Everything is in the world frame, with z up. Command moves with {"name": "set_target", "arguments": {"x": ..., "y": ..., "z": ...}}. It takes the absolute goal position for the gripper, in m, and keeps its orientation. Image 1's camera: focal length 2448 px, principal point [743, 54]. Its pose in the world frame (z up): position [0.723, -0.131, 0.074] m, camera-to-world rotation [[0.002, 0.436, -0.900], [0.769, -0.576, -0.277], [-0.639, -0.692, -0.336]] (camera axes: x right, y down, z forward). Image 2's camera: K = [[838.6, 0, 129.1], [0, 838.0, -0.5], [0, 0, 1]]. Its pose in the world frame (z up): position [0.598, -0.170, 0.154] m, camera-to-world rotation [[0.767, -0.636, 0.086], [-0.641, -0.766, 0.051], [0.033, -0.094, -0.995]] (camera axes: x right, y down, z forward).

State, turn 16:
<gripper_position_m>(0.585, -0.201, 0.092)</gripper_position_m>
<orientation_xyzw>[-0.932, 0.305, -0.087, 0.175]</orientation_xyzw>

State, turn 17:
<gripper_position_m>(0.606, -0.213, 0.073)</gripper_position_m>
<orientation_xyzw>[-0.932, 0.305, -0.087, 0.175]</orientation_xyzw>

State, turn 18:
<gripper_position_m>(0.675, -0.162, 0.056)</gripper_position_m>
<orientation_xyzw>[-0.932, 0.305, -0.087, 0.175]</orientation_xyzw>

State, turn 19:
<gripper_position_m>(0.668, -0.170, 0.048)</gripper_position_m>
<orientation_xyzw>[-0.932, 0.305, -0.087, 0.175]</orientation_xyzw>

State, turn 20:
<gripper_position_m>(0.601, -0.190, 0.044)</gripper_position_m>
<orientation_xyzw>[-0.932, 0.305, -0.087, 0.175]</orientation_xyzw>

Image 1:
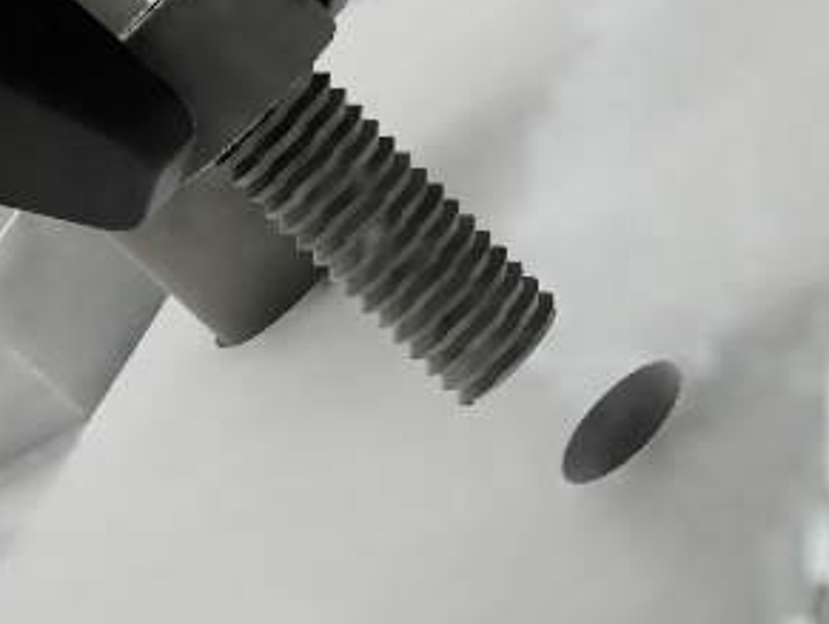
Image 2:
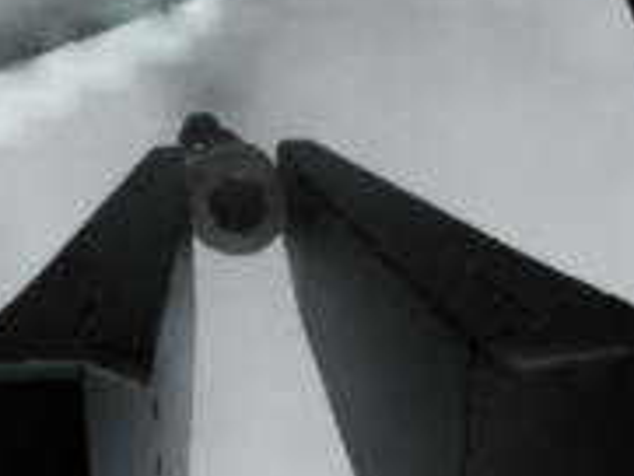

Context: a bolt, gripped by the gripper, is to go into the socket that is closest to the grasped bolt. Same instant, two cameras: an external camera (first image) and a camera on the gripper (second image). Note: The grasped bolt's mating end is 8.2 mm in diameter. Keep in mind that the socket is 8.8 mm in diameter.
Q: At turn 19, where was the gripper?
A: (0.668, -0.170, 0.048)

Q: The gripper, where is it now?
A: (0.601, -0.190, 0.044)

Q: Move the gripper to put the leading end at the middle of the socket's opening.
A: {"name": "set_target", "arguments": {"x": 0.602, "y": -0.188, "z": 0.037}}
